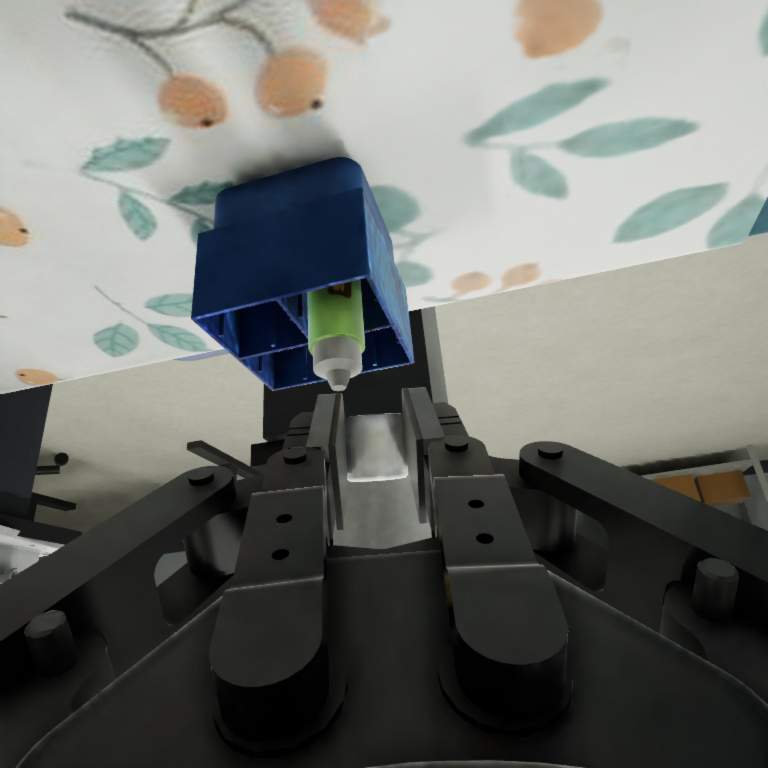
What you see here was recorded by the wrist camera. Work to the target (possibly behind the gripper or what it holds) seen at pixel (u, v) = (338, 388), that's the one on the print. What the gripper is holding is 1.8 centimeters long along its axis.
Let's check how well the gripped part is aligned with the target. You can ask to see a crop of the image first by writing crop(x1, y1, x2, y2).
crop(290, 330, 460, 500)
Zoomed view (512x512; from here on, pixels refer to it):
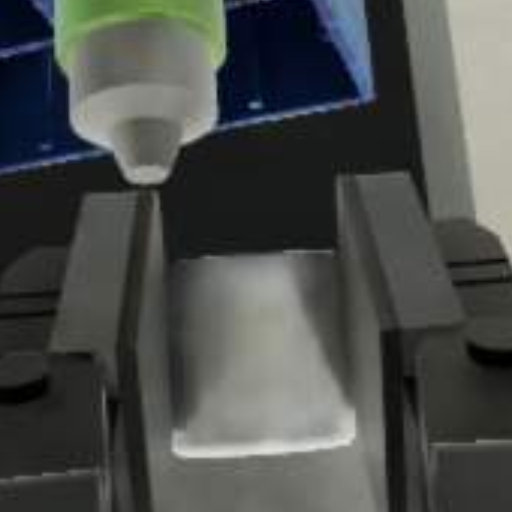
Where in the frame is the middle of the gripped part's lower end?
(250,259)
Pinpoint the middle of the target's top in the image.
(147,175)
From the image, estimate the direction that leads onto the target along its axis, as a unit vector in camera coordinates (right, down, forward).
[-0.08, -0.90, 0.43]
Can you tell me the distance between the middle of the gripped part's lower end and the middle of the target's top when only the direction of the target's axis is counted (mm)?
10.9 mm
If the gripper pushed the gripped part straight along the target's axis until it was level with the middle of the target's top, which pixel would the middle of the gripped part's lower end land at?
(243,158)
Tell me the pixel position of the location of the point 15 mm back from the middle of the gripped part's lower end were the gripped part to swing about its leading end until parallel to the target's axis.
(262,407)
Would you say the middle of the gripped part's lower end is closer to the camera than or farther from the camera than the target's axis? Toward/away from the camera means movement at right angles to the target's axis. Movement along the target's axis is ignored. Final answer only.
Closer
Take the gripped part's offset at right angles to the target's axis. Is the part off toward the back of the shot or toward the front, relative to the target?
Toward the front
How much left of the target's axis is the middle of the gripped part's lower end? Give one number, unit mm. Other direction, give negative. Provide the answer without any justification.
-9.7
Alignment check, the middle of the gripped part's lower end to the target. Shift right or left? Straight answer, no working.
Left
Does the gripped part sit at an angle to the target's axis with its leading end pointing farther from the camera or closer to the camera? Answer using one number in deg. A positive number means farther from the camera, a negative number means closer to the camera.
-18
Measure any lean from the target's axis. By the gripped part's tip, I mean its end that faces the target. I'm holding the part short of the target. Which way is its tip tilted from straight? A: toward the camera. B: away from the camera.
A
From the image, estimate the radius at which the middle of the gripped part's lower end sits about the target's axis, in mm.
10.0 mm
